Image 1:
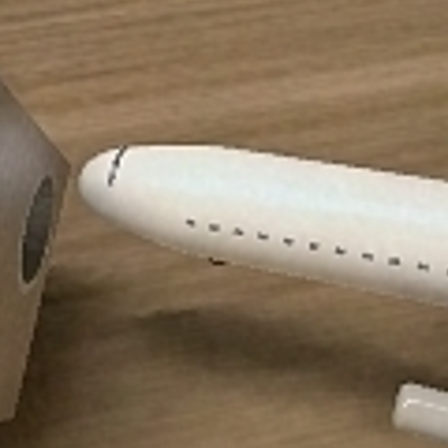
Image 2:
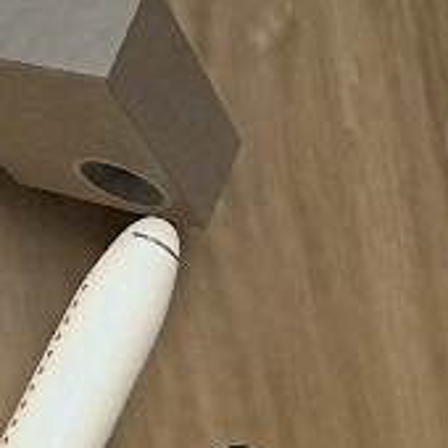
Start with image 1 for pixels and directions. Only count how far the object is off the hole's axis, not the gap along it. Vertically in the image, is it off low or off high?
High

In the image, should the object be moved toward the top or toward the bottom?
Bottom

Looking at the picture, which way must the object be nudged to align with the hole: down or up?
Down

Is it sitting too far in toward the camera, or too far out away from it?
Too far out away from it

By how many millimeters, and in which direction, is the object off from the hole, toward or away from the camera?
3.8 mm away from the camera

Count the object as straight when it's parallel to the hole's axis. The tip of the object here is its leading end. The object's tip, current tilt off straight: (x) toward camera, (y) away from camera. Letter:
y

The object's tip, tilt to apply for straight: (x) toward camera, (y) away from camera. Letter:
x

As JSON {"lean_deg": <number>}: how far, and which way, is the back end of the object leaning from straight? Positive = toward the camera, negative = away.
{"lean_deg": 6}
